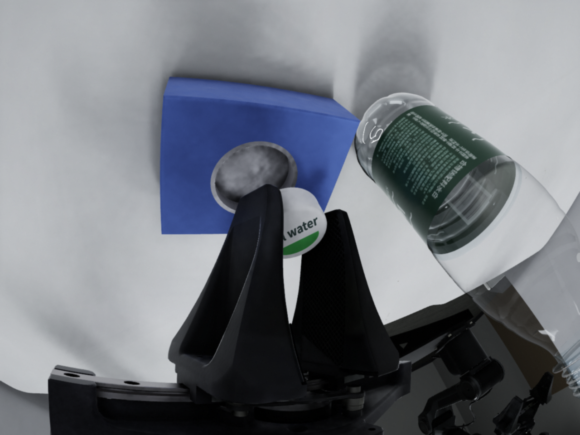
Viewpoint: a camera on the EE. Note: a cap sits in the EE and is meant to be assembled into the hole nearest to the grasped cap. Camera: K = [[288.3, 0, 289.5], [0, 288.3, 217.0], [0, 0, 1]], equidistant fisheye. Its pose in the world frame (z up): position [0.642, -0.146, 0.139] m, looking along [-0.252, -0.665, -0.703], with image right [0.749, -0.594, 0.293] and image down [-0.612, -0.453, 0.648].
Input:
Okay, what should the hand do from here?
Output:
Shift the cap 7 mm to the left and 12 mm nearer to the camera. Then push it straight in.
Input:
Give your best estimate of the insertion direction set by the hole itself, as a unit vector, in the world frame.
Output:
[0.00, 0.00, -1.00]
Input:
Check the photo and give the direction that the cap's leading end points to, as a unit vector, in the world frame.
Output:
[0.00, 0.00, -1.00]
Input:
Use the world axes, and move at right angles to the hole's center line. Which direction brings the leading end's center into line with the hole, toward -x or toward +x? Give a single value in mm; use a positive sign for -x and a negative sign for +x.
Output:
1
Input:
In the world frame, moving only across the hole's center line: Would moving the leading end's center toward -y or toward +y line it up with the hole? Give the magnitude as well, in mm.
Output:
+y, 13 mm
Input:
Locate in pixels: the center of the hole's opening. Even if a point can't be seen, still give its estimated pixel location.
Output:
(255, 181)
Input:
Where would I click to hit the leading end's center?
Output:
(285, 216)
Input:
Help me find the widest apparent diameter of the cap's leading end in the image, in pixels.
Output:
71 px
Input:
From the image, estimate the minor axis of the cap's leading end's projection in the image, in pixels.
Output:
50 px
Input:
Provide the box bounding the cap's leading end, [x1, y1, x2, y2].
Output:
[250, 187, 318, 241]
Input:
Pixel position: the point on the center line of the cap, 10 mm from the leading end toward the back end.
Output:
(292, 231)
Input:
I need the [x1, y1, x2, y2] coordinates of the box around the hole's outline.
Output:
[215, 145, 293, 212]
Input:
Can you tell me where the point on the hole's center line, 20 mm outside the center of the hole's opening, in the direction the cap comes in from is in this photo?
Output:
(265, 208)
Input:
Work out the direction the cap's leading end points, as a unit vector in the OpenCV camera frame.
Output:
[-0.29, -0.65, 0.70]
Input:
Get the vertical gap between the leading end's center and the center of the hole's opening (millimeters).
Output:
17 mm
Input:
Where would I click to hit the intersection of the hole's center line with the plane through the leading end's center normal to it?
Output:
(263, 203)
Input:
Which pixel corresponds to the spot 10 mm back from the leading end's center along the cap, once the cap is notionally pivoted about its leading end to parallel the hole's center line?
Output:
(292, 231)
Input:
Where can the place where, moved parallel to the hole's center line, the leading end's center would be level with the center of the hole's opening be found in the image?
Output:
(275, 194)
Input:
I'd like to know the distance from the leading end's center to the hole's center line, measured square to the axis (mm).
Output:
14 mm
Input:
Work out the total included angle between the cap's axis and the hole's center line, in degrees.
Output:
0.1 deg
